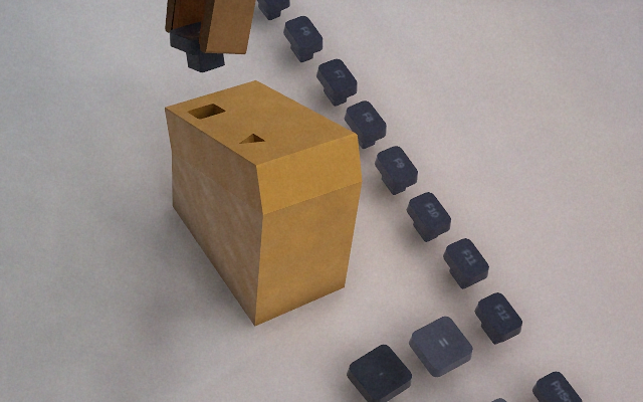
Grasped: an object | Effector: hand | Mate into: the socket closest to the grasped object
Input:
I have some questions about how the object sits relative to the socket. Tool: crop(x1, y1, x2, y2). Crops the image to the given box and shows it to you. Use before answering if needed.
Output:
crop(150, 40, 290, 180)
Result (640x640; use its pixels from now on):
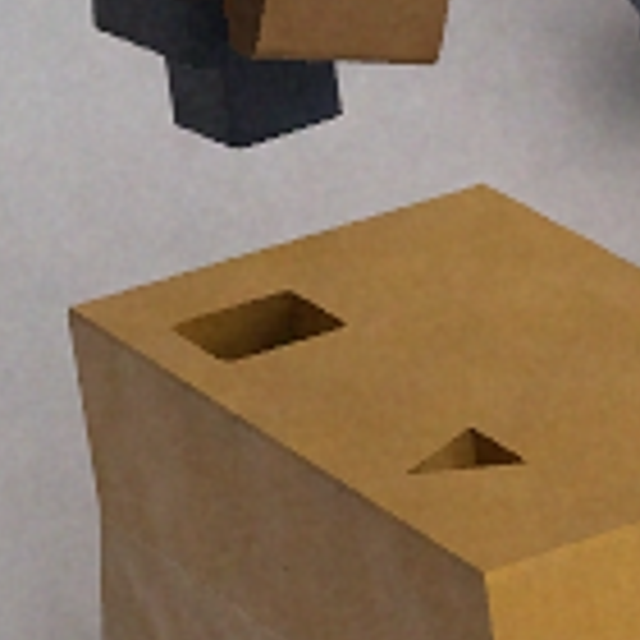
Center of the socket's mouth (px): (257, 326)
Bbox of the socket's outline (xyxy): [165, 289, 350, 364]
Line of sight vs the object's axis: 71°
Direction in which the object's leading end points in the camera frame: [0.10, 0.90, 0.42]
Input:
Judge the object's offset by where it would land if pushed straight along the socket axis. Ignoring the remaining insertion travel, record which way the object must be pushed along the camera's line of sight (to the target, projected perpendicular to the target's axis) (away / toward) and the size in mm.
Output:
Away, 8 mm
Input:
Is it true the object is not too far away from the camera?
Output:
Yes
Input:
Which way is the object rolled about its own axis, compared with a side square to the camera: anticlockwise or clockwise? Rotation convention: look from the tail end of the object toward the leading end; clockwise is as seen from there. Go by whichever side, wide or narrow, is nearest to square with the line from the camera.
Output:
Anticlockwise
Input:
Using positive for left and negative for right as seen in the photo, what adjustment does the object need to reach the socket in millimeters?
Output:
+2 mm
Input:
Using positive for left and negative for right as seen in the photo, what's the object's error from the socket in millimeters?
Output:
-2 mm
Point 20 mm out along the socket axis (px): (215, 48)
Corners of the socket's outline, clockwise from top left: (165, 326), (289, 289), (350, 325), (225, 364)
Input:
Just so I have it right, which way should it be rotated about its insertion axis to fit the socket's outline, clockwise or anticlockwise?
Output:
Clockwise
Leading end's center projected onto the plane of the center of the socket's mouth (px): (294, 361)
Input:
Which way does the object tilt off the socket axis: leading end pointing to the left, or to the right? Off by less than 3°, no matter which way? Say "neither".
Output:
neither
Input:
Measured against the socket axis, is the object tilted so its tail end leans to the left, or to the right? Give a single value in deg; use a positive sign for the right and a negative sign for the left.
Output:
0
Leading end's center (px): (258, 118)
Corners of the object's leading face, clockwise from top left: (169, 122), (277, 86), (347, 114), (238, 151)
